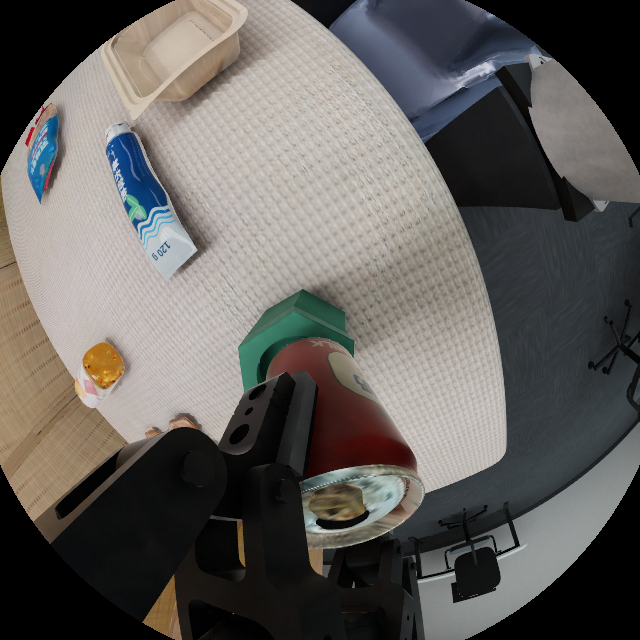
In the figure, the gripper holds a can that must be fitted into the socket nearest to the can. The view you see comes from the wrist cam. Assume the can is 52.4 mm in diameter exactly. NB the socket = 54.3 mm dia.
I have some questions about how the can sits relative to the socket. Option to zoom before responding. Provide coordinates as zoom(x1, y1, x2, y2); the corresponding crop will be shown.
zoom(110, 210, 410, 510)
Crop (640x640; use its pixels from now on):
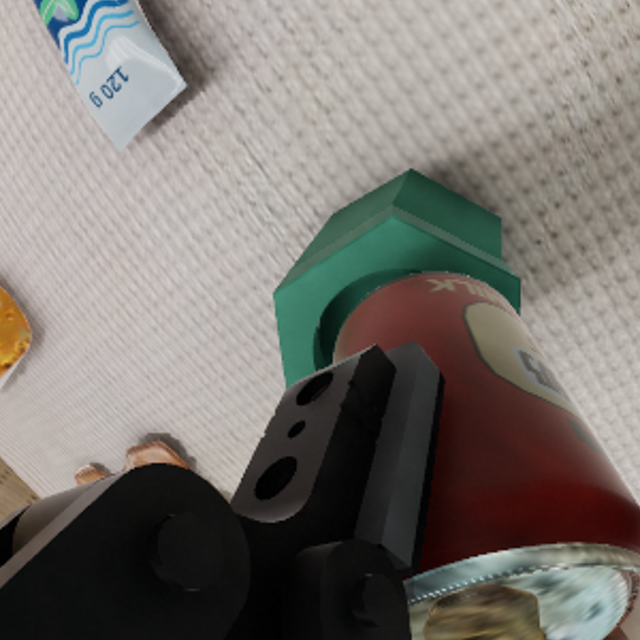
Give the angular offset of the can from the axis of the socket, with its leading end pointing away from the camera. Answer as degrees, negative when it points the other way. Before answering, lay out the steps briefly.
If it were straight, the can would be seen about 24° from end-on
It's seen about 31° from end-on
Its back end leans 31 - 24 = 7° further from the camera, so its leading end points nearer to the camera
So: -7
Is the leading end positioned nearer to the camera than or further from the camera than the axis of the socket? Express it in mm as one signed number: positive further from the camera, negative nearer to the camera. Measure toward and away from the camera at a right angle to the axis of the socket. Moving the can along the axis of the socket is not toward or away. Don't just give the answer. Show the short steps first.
Leading end at [431, 361], socket at [401, 354]
Gap along the axis ≈ 18.9 mm
Pushed straight in, it lands at [426, 336]
Its miss has a component of 14.7 px nearer to the camera
Scale that way ≈ 3.02 px/mm
Offset = 14.7 / 3.02 = 4.9 mm
So: -4.9
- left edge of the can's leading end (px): [335, 374]
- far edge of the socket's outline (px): [413, 429]
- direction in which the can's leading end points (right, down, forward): [-0.14, -0.27, 0.95]
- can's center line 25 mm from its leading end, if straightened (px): [441, 405]
